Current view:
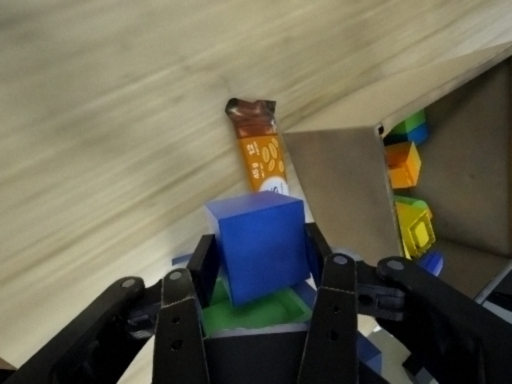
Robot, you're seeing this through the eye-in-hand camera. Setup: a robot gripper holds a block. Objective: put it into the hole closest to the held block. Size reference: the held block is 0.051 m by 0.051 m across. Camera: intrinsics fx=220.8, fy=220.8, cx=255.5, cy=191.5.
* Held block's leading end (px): [259, 272]
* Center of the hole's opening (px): [241, 300]
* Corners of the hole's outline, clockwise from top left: [191, 290], [263, 264], [305, 313], [204, 361]
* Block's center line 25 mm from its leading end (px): [254, 238]
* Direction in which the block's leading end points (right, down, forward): [0.14, 0.97, 0.18]
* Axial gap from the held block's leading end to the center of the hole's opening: 8 mm
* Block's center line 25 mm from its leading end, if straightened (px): [254, 239]
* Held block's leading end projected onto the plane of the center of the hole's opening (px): [260, 281]
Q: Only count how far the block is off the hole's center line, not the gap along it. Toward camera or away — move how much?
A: 15 mm toward the camera.
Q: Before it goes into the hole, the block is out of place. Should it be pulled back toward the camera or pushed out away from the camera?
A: Pulled back
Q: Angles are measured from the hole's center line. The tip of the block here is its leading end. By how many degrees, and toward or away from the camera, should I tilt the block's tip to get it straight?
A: 4 degrees, away from the camera.
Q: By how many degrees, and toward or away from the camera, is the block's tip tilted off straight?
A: 4 degrees, toward the camera.
